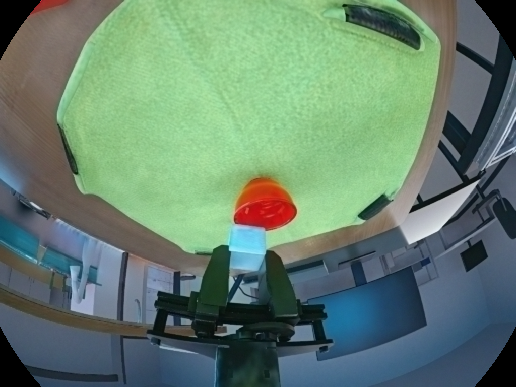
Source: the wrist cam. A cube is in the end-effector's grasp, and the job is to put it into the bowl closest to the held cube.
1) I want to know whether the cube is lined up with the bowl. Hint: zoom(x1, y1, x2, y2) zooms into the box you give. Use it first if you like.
zoom(180, 150, 350, 320)
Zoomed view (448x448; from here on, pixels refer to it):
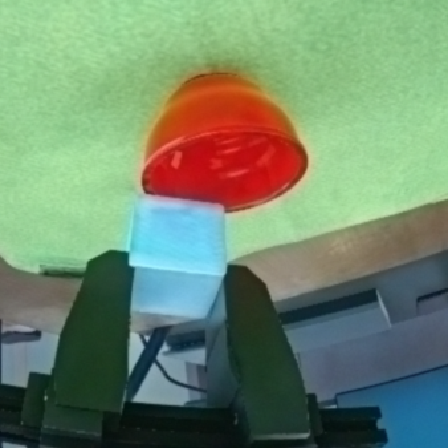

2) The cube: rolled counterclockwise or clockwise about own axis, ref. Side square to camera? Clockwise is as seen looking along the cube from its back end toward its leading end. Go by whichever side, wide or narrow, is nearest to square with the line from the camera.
Clockwise

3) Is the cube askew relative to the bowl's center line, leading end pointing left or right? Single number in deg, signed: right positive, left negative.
5

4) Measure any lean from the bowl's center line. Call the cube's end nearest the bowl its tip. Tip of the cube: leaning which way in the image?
Right

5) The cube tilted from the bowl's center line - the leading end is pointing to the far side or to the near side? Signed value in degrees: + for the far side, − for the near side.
15

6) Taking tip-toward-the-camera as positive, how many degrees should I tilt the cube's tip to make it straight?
15 degrees

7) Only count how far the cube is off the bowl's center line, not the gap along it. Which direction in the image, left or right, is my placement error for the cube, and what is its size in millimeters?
Left, 16.3 mm

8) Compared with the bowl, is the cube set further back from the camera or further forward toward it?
Further back

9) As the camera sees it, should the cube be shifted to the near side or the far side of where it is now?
the near side

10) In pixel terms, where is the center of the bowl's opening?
[226, 178]

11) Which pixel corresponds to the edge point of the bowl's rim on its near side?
[224, 136]

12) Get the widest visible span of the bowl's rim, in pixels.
151

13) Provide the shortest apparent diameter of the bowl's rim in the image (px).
73

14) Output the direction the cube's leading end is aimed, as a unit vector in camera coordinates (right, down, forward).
[-0.01, -0.64, 0.77]

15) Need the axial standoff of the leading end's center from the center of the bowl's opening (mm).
8.6

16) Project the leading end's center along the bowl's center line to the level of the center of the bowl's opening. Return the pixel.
[170, 196]
